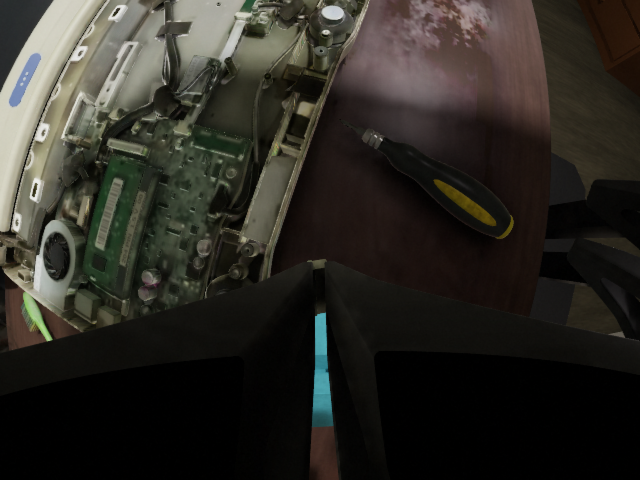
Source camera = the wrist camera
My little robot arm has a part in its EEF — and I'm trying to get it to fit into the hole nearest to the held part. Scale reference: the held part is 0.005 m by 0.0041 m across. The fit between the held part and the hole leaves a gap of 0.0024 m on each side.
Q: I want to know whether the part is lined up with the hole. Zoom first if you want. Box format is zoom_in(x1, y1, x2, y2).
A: zoom_in(250, 230, 440, 420)
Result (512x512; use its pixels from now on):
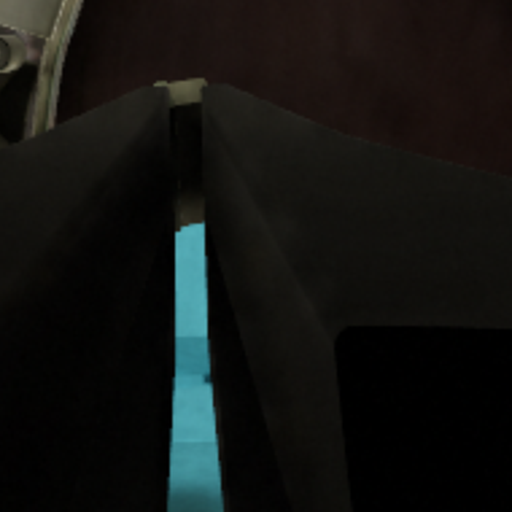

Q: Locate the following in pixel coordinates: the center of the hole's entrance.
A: (197, 360)

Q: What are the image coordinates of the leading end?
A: (188, 216)

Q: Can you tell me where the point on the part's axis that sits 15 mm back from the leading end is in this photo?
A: (184, 113)

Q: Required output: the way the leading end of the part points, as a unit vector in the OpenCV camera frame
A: [0.02, 0.83, 0.56]

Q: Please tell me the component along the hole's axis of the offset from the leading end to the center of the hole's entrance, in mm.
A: 31 mm

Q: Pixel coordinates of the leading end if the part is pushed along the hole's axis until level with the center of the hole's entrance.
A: (198, 369)

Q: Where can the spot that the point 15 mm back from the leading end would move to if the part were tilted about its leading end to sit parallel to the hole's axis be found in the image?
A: (182, 109)

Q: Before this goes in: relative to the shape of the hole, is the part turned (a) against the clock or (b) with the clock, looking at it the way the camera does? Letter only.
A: a

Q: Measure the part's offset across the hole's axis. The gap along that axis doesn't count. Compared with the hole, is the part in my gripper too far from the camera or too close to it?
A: It's too close to the camera.

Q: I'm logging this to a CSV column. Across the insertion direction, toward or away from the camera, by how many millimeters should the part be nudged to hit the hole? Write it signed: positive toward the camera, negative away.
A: -2

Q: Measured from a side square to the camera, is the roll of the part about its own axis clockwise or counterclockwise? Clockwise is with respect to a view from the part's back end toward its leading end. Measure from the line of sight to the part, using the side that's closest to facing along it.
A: Counterclockwise

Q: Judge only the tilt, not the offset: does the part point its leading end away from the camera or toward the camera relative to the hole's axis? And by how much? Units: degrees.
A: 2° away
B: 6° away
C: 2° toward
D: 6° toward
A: A

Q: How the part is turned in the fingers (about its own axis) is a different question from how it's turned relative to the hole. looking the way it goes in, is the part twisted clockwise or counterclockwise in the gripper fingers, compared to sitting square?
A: counterclockwise
